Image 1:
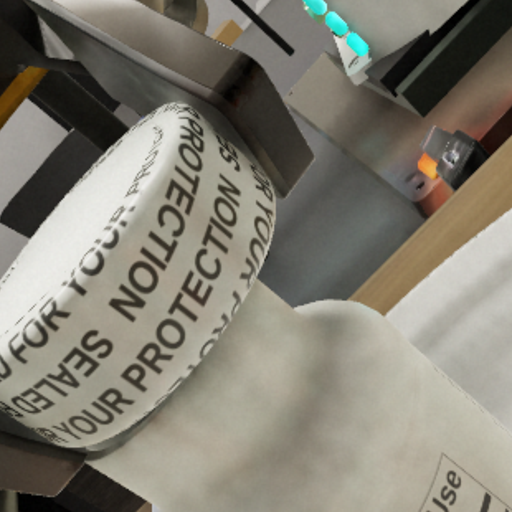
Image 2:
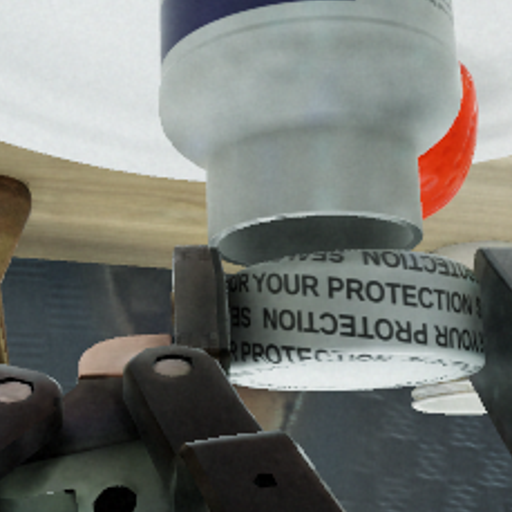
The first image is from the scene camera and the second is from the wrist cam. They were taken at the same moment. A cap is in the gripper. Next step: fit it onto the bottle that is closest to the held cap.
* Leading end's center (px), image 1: x=168, y=311
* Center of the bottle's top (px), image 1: x=151, y=351
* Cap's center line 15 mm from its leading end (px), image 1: x=65, y=233
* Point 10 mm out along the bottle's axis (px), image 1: x=88, y=306
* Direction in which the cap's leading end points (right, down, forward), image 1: [0.69, 0.58, 0.43]
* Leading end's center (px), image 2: x=344, y=277
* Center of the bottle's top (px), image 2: x=314, y=244
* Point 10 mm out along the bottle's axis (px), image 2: x=317, y=309
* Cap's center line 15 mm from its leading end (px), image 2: x=350, y=374
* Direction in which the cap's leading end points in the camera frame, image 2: [-0.01, -0.97, 0.23]
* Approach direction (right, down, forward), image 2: [-0.01, -0.97, 0.25]
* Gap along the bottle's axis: 3.5 mm
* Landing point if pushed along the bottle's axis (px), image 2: x=343, y=255
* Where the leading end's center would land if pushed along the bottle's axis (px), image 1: x=190, y=328
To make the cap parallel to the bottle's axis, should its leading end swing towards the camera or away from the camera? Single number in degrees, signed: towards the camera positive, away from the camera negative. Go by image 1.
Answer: +1.6
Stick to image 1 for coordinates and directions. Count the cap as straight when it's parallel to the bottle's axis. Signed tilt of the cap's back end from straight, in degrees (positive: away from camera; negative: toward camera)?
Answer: -1.6°
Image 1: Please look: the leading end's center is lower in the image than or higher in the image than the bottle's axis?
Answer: Higher
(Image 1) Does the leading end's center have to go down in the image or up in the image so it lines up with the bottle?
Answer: Down
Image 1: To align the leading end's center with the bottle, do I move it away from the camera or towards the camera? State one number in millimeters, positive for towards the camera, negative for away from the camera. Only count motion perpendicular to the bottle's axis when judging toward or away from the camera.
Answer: -6.8
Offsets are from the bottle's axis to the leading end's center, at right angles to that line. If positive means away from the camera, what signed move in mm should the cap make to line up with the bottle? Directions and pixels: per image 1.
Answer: +6.8 mm
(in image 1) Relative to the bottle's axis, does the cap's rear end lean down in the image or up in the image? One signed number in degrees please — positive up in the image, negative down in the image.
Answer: +0.4
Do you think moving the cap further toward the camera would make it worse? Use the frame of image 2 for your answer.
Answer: No
